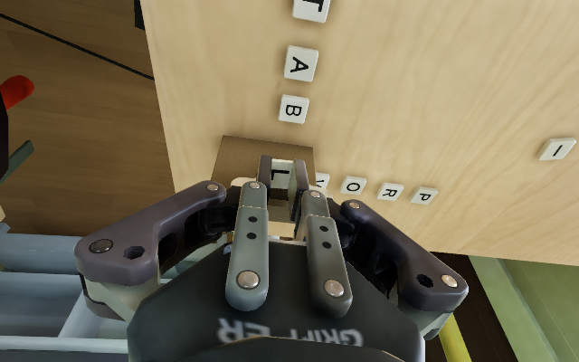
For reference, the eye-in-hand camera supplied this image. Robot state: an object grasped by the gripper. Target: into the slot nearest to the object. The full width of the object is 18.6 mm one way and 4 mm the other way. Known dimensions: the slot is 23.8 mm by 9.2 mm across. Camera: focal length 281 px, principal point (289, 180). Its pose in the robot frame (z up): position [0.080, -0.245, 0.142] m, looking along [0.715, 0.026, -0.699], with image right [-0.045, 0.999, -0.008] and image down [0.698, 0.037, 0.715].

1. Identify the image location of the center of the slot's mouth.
(282, 194)
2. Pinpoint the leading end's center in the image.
(276, 187)
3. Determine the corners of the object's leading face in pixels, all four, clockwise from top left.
(262, 184), (290, 186), (291, 189), (262, 187)
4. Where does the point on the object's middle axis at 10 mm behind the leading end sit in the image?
(279, 173)
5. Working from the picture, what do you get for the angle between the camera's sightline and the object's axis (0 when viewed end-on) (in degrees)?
64
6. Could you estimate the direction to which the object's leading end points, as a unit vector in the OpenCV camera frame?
[-0.18, 0.89, 0.42]
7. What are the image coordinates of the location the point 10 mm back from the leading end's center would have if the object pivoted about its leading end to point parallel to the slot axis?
(279, 176)
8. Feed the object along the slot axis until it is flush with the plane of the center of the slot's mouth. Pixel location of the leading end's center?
(276, 189)
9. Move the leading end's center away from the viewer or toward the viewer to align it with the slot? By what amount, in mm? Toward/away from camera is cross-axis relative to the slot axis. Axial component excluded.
3.5 mm toward
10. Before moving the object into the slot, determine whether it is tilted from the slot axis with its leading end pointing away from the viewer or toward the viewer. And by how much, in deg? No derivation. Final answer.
20 degrees toward
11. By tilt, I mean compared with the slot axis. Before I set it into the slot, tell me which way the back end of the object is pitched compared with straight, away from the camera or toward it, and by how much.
Away from the camera by 20°
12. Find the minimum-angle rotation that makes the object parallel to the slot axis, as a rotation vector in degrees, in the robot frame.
[3, 20, 1]
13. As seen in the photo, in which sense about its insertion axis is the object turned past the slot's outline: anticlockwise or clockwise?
anticlockwise
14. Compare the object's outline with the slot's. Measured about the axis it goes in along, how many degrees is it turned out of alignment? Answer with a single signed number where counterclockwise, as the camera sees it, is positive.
+7 degrees
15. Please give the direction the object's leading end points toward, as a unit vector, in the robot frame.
[0.93, -0.13, 0.35]
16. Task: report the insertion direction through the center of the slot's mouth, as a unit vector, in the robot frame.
[0.99, -0.13, 0.00]
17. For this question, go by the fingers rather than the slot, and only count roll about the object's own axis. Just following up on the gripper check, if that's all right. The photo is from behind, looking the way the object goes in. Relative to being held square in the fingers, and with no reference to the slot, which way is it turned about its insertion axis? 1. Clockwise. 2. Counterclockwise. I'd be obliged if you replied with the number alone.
2
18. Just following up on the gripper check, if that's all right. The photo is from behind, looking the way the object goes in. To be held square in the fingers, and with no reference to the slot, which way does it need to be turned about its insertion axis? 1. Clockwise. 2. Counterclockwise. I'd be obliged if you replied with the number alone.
1
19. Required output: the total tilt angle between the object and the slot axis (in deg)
20
